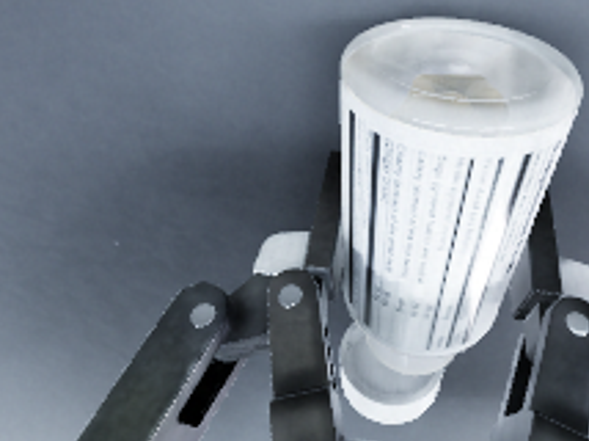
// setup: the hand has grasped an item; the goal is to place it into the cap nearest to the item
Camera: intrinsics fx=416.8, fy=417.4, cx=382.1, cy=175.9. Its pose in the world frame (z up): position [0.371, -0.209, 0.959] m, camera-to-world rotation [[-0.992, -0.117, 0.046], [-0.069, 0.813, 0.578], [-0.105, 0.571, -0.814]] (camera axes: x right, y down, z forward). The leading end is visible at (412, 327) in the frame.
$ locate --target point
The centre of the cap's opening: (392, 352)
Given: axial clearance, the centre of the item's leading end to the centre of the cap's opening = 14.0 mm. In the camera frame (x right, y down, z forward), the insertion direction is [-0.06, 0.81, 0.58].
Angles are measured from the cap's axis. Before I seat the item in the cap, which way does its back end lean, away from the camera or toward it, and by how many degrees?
Toward the camera, by 3.8 degrees.
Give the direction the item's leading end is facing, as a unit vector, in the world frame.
[-0.01, 1.00, -0.07]
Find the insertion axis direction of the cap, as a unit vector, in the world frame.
[-0.01, 1.00, 0.00]
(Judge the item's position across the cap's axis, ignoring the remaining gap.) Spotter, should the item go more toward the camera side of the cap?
Yes
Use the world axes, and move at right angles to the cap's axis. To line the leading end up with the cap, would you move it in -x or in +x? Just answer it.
+x
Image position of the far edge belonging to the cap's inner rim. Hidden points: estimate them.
(398, 313)
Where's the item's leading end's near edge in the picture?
(406, 374)
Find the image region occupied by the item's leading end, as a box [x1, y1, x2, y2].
[364, 287, 459, 375]
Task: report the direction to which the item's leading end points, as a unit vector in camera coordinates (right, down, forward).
[-0.05, 0.77, 0.63]
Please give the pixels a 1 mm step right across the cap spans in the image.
2.6
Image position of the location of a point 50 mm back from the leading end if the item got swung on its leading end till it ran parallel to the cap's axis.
(429, 226)
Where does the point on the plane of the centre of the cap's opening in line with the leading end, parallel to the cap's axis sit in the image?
(408, 349)
